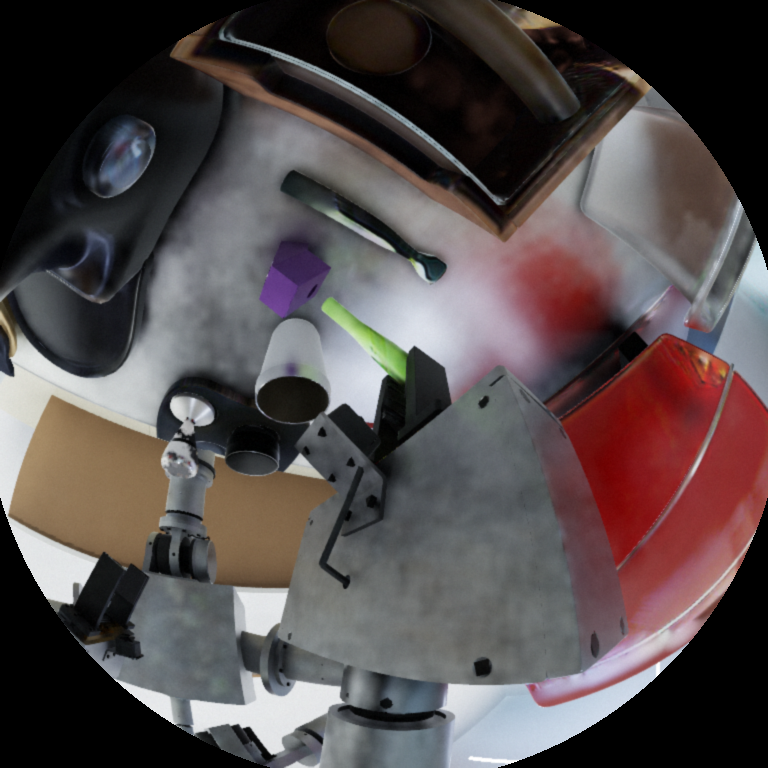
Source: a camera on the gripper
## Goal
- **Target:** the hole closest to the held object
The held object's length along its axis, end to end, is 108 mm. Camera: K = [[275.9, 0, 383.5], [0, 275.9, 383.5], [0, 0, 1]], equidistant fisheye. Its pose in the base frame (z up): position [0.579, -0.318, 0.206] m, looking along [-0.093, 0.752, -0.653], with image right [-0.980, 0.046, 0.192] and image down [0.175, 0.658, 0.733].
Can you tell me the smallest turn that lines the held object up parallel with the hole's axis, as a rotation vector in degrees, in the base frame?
[0, -1, 1]
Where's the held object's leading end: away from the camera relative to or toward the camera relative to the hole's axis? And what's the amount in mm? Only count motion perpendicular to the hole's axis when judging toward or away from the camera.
Can't tell exactly from this view: somewhere between 4.0 mm toward and 8.0 mm away. A closer look or another angle would help.
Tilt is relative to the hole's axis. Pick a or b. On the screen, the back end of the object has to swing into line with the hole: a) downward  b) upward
b
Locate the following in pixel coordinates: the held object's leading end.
(324, 301)
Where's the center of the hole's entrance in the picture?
(312, 291)
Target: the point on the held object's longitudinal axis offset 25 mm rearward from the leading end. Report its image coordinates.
(351, 324)
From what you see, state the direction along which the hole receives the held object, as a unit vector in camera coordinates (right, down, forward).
[-0.77, -0.61, -0.16]
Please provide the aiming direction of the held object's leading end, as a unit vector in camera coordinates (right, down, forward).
[-0.76, -0.64, -0.16]
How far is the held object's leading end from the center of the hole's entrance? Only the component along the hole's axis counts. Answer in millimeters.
11.0 mm
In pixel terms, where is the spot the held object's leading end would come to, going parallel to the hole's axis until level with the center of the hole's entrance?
(312, 292)
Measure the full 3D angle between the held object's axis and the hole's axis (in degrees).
2°
